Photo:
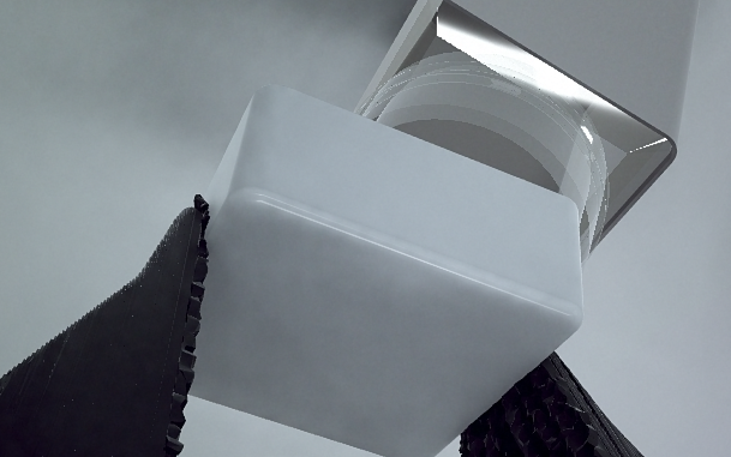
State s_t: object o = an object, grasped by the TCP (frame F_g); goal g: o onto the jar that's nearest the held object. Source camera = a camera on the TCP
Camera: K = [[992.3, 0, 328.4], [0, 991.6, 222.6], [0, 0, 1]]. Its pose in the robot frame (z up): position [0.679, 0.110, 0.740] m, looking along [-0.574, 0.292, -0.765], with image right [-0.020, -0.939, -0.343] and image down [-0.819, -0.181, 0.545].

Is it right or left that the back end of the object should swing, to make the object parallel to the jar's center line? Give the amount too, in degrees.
16° left
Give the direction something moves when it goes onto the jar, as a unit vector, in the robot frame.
[0.00, 0.00, -1.00]
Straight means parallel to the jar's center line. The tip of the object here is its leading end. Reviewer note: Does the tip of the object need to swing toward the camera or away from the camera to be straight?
The tip needs to swing 9° away from the camera.
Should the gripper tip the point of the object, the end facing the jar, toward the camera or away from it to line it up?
Away from it
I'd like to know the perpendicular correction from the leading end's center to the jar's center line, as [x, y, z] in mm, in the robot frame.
[-1.2, -14.3, 0.0]
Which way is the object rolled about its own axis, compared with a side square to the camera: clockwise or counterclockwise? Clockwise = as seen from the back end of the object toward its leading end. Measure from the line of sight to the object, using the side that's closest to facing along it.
clockwise
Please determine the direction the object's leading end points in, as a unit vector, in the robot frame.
[0.23, 0.21, -0.95]
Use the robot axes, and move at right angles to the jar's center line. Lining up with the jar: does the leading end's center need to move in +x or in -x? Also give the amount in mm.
1.2 mm -x
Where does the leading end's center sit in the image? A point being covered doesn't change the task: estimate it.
(358, 244)
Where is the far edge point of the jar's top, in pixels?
(402, 314)
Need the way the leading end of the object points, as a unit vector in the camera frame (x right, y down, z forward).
[0.12, -0.75, 0.66]
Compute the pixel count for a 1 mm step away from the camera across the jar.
4.2
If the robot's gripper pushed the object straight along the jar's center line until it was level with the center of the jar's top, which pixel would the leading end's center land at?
(379, 208)
